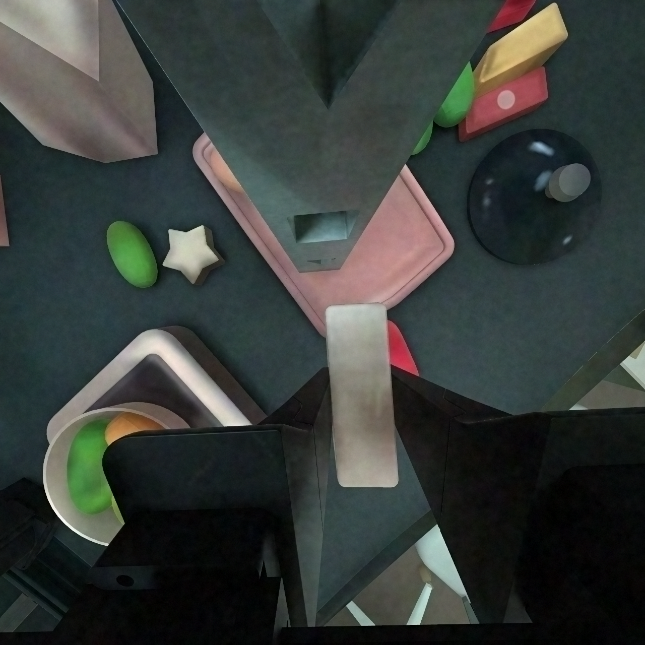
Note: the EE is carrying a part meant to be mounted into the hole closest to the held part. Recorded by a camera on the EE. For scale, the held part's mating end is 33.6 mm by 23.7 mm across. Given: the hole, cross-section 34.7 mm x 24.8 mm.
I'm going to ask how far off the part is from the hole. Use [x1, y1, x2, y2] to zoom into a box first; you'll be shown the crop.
[160, 160, 550, 550]
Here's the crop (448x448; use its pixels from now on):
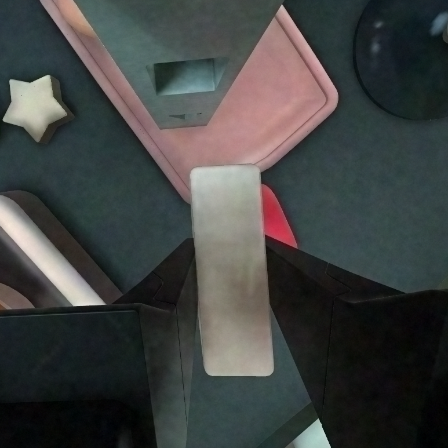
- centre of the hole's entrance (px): (186, 79)
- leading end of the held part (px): (218, 166)
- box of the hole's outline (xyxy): [144, 56, 230, 95]
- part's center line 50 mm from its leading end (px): (226, 293)
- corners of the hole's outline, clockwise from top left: (144, 63), (230, 56), (215, 91), (156, 95)
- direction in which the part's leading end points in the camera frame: [-0.07, -1.00, -0.03]
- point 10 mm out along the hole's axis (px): (189, 108)
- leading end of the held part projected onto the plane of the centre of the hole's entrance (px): (212, 83)
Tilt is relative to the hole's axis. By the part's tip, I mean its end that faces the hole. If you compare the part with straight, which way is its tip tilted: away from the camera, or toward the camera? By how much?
Away from the camera, 3.4 degrees
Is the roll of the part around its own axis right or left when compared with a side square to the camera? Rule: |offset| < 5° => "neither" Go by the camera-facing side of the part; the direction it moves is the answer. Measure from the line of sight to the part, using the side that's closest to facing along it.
right
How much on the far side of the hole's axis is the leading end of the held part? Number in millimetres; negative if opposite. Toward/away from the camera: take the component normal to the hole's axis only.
7.3
